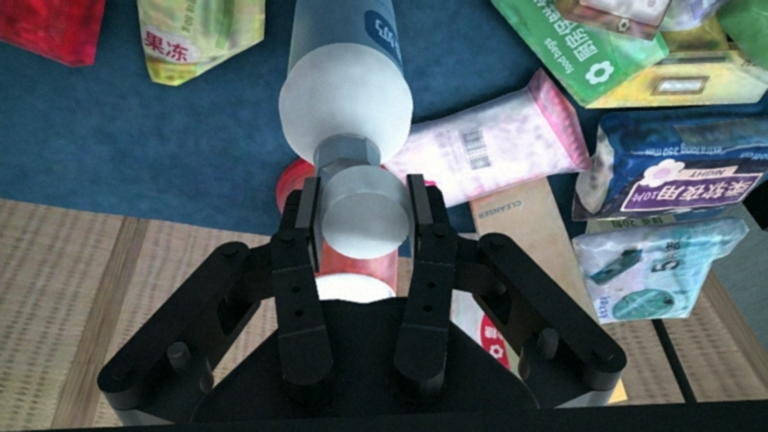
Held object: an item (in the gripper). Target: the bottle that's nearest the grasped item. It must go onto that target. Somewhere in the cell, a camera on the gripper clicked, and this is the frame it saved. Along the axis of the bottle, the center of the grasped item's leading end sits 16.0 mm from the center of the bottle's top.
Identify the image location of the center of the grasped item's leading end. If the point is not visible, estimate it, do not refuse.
[364, 201]

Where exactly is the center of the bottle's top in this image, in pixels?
[347, 181]

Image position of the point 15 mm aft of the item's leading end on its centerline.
[365, 224]

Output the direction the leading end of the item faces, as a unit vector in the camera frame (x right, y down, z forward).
[-0.05, -0.62, 0.78]

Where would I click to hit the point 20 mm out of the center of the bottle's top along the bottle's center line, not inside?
[348, 215]

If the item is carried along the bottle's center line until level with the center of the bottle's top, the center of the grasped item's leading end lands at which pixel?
[363, 174]

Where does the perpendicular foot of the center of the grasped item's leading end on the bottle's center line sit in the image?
[348, 208]

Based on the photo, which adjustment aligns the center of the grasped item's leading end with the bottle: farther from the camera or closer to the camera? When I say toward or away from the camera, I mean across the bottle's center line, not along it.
Farther

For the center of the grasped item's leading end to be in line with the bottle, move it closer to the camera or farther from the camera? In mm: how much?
Farther, 4 mm

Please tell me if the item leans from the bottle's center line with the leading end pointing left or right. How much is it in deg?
Right, 1°

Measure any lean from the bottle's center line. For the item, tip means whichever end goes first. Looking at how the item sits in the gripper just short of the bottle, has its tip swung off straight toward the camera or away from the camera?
Its tip has swung 12° away from the camera.

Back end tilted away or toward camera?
toward

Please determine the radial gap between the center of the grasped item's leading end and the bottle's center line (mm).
8 mm
